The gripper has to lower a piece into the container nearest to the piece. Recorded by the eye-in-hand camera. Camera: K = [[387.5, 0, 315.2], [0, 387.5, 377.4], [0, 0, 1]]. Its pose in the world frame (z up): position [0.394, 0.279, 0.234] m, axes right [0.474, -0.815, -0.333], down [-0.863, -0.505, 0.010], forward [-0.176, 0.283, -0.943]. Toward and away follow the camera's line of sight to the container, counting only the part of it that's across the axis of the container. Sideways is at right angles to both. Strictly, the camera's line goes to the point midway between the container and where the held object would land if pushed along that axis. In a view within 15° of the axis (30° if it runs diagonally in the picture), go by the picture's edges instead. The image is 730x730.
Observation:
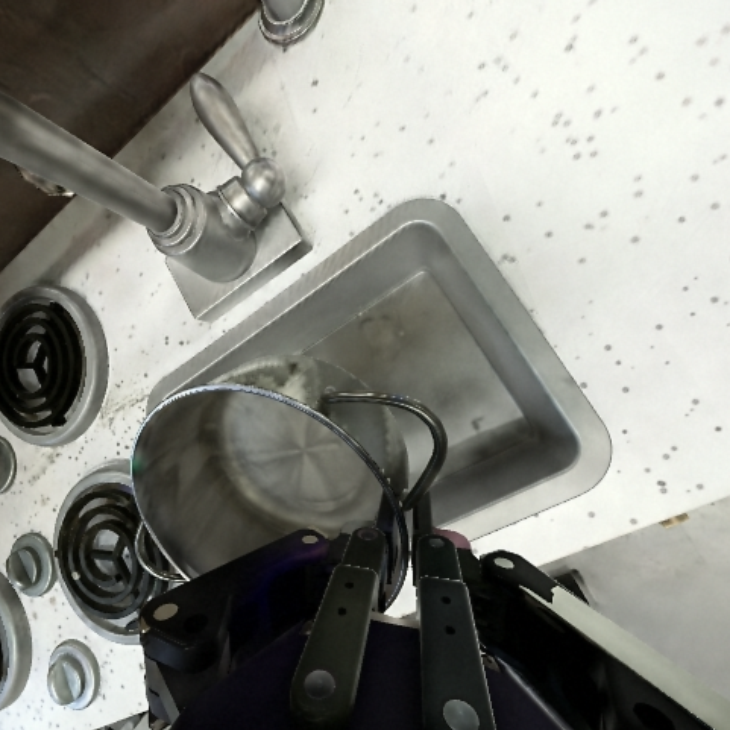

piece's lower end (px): (305, 449)
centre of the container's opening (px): (332, 426)
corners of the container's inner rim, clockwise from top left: (155, 405), (425, 211), (592, 458), (253, 609)
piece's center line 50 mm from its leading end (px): (266, 507)
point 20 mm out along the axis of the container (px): (322, 431)
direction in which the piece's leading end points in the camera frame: [0.33, -0.36, 0.87]
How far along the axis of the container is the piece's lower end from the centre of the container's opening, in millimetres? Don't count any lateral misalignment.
Hard to tell at this size: probably 18 to 43 mm. A closer look would settle it.
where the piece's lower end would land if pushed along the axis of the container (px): (321, 441)
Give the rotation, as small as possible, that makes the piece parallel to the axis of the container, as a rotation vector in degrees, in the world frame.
[-9, 18, 0]
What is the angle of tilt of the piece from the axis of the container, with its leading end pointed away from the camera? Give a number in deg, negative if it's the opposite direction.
-11
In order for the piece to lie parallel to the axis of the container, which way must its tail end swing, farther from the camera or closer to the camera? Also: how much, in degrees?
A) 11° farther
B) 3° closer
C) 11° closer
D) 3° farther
C
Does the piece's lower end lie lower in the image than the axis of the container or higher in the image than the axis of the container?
lower
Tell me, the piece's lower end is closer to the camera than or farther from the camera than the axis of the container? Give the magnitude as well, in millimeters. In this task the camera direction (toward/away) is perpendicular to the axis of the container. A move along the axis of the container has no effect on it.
farther, 11.3 mm
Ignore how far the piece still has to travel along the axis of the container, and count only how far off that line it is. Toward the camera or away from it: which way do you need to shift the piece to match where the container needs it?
Toward
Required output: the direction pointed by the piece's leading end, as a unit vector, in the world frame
[0.31, 0.16, -0.94]
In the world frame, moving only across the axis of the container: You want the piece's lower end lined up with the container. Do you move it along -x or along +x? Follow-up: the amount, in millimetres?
+x, 12.3 mm
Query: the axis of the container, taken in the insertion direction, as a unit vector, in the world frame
[0.00, 0.00, -1.00]
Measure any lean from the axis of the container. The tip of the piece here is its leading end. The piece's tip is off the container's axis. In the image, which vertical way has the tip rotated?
Up
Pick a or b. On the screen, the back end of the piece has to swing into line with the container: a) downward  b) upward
b
